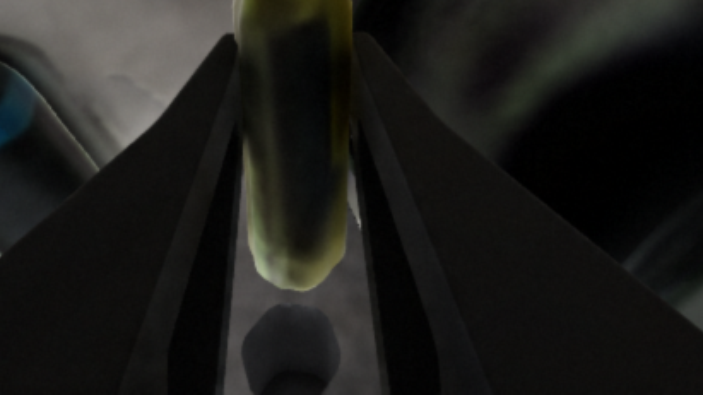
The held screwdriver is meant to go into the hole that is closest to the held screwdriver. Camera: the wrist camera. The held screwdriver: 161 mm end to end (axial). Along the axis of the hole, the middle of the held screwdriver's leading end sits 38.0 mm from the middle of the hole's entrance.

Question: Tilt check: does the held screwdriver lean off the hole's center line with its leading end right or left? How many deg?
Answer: 1° left
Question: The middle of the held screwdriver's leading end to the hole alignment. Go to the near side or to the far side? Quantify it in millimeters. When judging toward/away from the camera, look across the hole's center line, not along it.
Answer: 1.6 mm to the far side
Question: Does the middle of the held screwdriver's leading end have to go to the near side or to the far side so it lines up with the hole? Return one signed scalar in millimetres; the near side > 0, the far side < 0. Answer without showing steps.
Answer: -1.6
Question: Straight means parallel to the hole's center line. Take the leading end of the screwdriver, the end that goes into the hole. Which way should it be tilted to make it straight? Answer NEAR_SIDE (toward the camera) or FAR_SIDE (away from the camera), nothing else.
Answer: FAR_SIDE
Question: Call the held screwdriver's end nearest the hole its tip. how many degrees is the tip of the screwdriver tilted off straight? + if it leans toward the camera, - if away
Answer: +4°
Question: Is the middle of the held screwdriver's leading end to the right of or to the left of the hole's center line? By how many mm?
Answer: 2.3 mm right
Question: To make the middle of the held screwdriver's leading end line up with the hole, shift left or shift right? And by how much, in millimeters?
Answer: 2.3 mm left
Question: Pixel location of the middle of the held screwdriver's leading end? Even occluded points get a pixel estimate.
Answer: (297, 262)
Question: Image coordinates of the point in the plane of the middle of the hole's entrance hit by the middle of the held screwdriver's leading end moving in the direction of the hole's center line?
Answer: (300, 359)
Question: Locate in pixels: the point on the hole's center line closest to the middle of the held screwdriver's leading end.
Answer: (285, 255)
